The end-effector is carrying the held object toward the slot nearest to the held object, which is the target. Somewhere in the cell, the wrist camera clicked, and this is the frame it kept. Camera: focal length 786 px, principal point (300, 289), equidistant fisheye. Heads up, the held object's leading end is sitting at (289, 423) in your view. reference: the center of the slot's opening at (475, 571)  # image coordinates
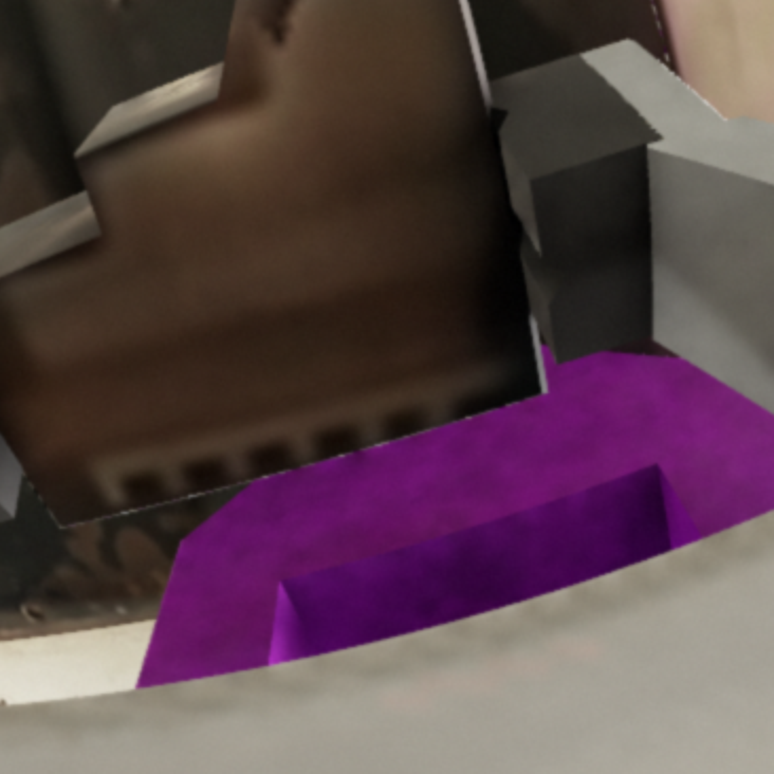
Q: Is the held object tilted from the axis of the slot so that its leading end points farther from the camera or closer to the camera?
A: farther
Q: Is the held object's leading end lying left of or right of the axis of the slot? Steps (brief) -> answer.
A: Leading end at (289, 423), slot at (475, 571)
Gap along the axis ≈ 27.1 mm
Pushed straight in, it lands at (377, 615)
Its miss has a component of 107.6 px left
Scale that way ≈ 8.74 px/mm
Offset = 107.6 / 8.74 = 12.3 mm
Answer: left
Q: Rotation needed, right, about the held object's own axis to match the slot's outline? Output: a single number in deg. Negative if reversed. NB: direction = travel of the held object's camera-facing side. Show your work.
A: Across its leading end, its midline runs from (73, 482) to (526, 351)
Matched to the slot, that would run from (75, 475) to (529, 356)
So it's rolled about 2° right
Answer: -2
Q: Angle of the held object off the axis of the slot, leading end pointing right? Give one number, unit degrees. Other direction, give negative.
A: -1
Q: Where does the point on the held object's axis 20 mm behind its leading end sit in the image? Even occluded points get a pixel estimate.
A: (214, 247)
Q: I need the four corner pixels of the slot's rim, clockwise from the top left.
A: (279, 580), (657, 463), (707, 545), (267, 675)
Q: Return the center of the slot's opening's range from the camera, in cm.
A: 9.3 cm
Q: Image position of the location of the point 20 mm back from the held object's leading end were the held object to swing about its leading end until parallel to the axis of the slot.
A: (208, 239)
